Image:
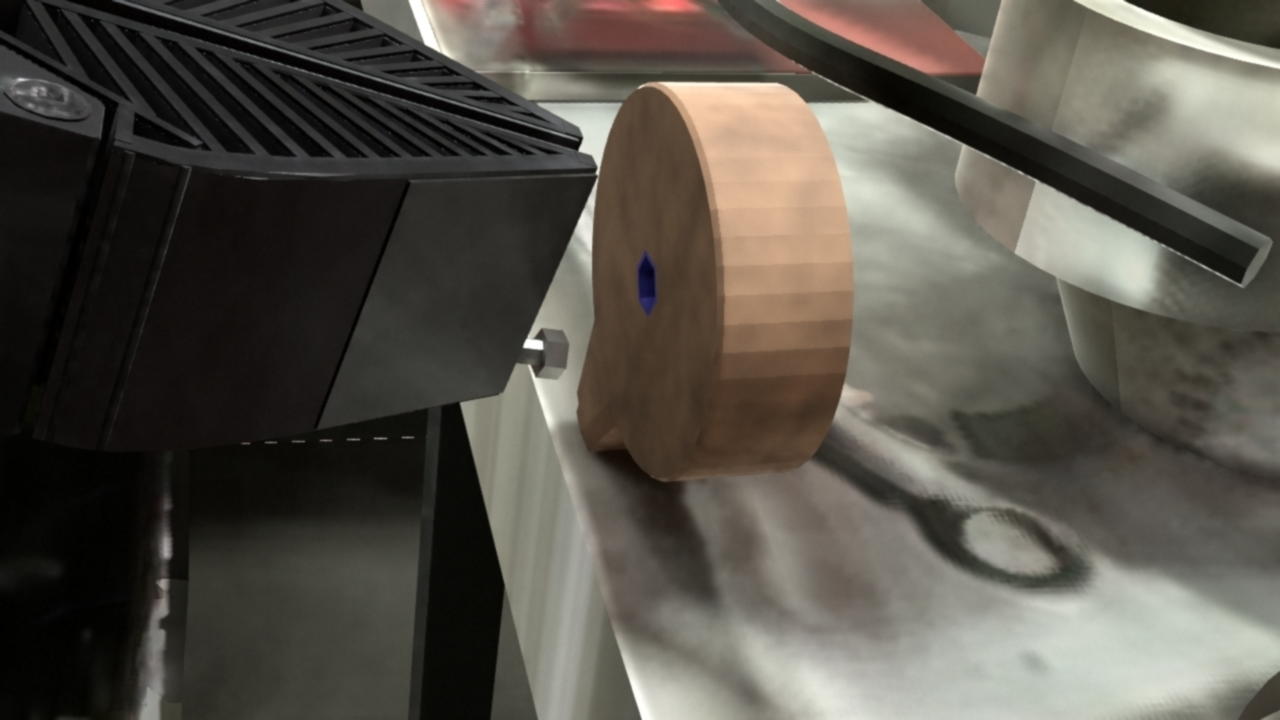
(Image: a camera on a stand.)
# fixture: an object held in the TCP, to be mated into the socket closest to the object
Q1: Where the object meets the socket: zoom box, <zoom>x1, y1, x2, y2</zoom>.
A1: <zoom>480, 200, 770, 490</zoom>
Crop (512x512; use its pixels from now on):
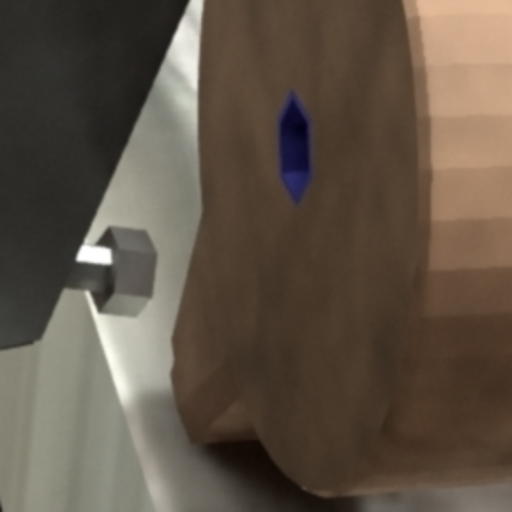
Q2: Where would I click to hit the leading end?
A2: (141, 274)
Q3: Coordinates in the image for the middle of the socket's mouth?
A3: (294, 147)
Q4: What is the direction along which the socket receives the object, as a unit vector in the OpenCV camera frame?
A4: [0.95, -0.05, 0.31]
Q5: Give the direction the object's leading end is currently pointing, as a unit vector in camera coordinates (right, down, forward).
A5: [0.91, 0.11, 0.40]
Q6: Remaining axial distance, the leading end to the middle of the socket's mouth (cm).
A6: 1.2 cm
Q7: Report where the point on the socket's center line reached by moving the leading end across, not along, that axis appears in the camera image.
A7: (111, 154)
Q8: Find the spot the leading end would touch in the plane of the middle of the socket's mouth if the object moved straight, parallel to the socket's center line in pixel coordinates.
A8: (330, 264)
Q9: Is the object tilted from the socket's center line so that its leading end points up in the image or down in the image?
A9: Down
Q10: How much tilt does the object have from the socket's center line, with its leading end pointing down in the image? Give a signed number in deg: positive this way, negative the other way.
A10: 9.3
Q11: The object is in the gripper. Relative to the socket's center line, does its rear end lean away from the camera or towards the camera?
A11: Towards
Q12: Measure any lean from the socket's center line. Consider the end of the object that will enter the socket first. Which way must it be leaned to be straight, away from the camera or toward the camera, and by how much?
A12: Toward the camera, 5.7°
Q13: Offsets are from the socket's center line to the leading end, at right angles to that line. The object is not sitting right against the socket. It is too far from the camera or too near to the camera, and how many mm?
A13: Too near to the camera, by 6 mm.
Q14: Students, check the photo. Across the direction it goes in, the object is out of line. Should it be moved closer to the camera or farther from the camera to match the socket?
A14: Farther
